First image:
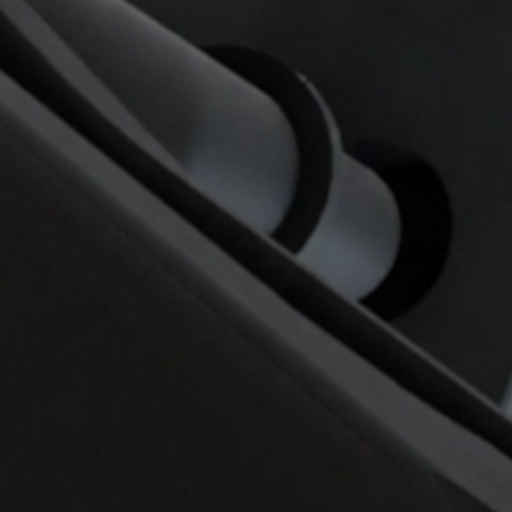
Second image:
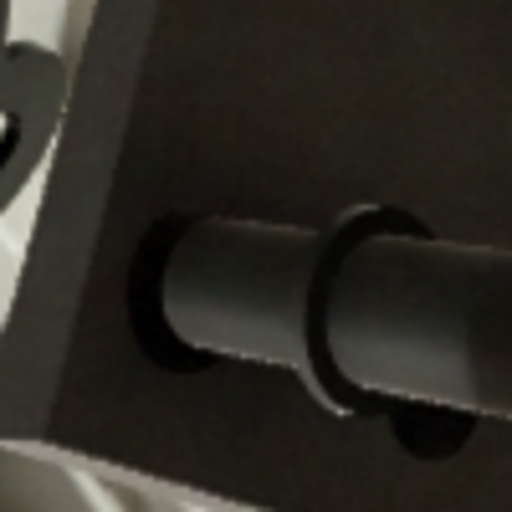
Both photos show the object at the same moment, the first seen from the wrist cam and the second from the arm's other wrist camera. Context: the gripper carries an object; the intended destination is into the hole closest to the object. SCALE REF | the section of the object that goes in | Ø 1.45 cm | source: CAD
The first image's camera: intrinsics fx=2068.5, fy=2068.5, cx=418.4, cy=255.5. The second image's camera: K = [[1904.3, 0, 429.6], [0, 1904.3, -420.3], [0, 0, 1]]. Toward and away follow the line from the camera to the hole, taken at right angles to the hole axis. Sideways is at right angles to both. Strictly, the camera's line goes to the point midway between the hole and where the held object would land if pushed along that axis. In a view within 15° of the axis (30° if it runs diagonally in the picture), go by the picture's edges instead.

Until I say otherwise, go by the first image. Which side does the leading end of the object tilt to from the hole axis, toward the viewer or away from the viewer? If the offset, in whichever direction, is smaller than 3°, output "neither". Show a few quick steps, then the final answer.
If it were straight, the object would be seen about 29° from end-on
It's seen about 22° from end-on
Its back end leans 29 - 22 = 7° toward the viewer, so its leading end points away from the viewer
Final answer: away

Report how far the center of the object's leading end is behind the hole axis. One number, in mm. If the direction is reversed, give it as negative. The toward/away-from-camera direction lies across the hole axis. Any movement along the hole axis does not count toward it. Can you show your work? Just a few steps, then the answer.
The first image: leading end at (327, 233), hole at (362, 232)
The second image: leading end at (211, 281), hole at (188, 289)
Let g be the gap along the axis, d the offset away from the first image's camera, and s the offset downward in the first image
s ≈ 1.6 mm
In the first image it looks 2.9 mm out along the axis: 0.47 g + 0.88 d - 0.01 s = 2.9
In the second image it looks -0.8 mm across the axis (down is positive): -0.93 d - 0.38 s = -0.8
Solving: g = 5.8 mm, d = 0.2 mm
Final answer: 0.2
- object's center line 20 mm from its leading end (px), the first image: (252, 193)
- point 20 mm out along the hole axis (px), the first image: (269, 184)
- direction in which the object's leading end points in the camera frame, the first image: [0.29, 0.16, 0.94]
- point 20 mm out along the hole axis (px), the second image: (301, 286)
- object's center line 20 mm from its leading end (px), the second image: (322, 300)
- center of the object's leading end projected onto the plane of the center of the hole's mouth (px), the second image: (180, 282)
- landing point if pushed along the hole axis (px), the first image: (353, 246)
